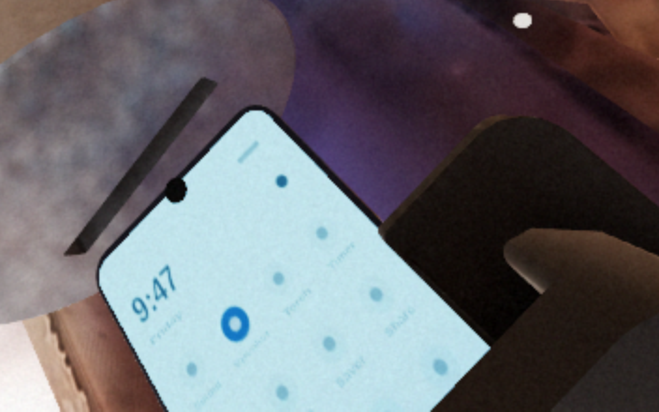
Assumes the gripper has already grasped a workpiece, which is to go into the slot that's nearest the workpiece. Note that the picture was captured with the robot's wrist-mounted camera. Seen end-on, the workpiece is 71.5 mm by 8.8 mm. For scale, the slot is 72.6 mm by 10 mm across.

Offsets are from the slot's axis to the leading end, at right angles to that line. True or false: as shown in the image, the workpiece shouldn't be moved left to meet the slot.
False
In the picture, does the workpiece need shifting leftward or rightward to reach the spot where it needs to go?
It needs shifting leftward.
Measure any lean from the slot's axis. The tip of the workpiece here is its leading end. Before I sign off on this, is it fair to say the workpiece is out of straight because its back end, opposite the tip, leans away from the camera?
Yes
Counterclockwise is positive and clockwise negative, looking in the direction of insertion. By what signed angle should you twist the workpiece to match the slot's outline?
+8°
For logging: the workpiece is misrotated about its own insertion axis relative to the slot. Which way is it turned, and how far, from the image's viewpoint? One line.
clockwise 8 degrees
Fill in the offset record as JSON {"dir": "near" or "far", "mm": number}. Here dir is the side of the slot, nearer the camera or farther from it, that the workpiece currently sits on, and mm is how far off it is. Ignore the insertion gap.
{"dir": "near", "mm": 2.2}
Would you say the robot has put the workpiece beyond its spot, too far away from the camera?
No
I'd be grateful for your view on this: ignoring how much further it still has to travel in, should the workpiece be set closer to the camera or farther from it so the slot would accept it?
farther
